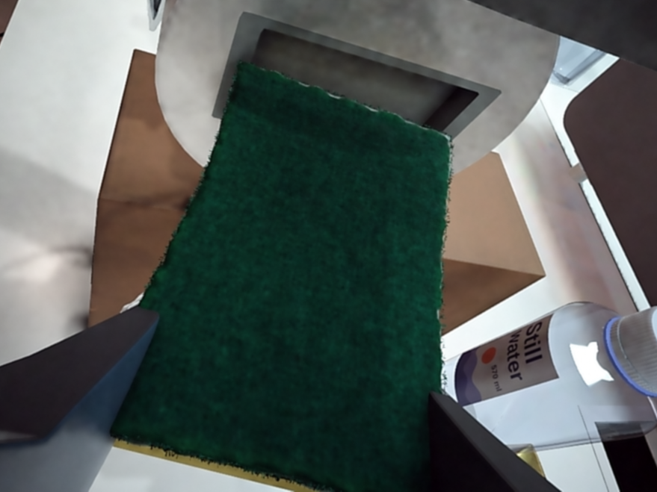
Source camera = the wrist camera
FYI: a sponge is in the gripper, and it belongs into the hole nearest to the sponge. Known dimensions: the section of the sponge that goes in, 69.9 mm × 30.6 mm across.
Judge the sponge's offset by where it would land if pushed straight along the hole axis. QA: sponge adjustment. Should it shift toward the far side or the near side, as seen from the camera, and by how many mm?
Near side, 1 mm
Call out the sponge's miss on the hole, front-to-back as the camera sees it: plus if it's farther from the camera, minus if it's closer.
+1 mm
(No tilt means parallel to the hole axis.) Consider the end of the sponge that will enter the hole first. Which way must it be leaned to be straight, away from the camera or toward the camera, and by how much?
Toward the camera, 4.8°
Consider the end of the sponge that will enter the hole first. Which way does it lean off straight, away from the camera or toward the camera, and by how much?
Away from the camera, 4.8°
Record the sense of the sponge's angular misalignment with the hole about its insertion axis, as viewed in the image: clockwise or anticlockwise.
anticlockwise
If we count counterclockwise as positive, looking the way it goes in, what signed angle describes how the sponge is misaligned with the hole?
6.4°
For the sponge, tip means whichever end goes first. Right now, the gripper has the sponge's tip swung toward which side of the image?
Right
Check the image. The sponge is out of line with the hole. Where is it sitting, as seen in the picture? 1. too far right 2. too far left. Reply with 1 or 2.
2
